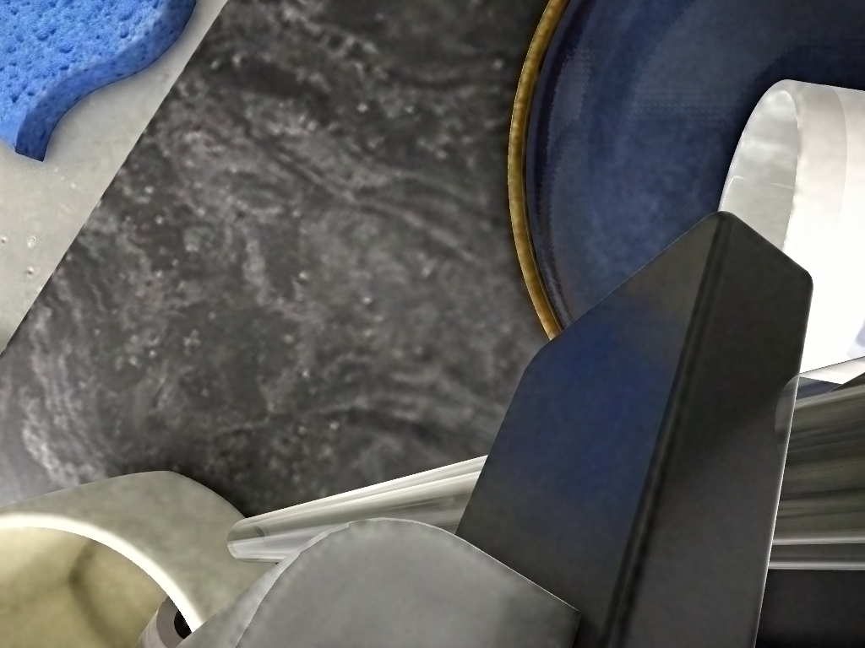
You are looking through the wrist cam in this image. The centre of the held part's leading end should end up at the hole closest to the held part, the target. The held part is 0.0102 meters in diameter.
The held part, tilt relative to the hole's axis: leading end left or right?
right
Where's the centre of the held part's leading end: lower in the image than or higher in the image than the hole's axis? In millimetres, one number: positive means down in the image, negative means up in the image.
-1
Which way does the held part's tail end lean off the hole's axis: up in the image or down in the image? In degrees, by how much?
18 degrees down
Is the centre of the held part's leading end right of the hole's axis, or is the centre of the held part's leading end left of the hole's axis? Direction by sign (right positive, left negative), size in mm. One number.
-2
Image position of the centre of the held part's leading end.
(248, 540)
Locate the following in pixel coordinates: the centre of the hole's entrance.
(193, 621)
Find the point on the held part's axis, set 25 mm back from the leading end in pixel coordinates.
(267, 537)
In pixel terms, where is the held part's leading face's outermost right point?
(270, 543)
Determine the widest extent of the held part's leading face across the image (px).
45
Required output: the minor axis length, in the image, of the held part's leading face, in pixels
43
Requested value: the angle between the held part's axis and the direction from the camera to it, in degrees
9
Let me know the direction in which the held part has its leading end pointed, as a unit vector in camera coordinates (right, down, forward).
[-0.33, 0.23, 0.92]
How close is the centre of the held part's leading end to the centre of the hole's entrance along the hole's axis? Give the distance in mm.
70 mm
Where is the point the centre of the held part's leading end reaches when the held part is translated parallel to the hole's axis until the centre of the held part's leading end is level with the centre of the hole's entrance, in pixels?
(187, 619)
